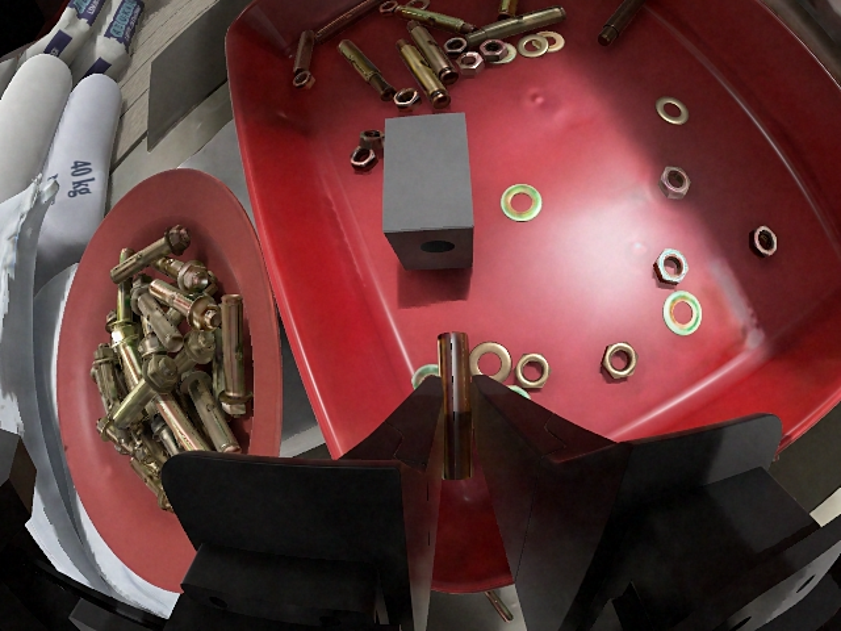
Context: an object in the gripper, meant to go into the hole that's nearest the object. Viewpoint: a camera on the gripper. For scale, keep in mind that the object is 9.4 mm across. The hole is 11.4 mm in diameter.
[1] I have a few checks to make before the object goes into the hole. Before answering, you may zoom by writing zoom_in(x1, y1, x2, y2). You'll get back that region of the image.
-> zoom_in(260, 160, 590, 490)
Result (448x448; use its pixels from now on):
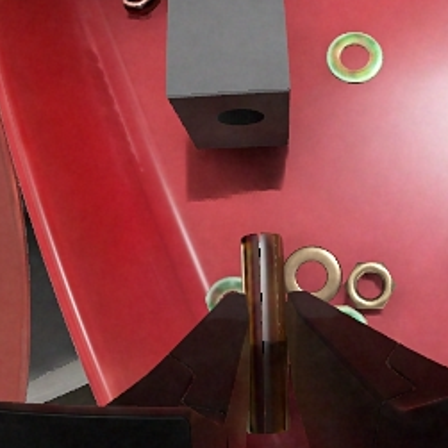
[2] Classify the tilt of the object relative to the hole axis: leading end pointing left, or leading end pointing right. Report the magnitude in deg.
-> left, 1 degree
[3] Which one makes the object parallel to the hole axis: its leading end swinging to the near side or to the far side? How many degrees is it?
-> near side, 7 degrees
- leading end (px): (261, 237)
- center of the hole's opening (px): (240, 117)
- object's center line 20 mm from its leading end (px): (265, 327)
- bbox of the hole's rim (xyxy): [216, 109, 264, 125]
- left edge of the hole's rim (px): (216, 118)
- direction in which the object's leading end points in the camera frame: [-0.02, -0.96, 0.28]
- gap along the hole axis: 28 mm
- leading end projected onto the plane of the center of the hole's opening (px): (257, 116)
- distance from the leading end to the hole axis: 4 mm
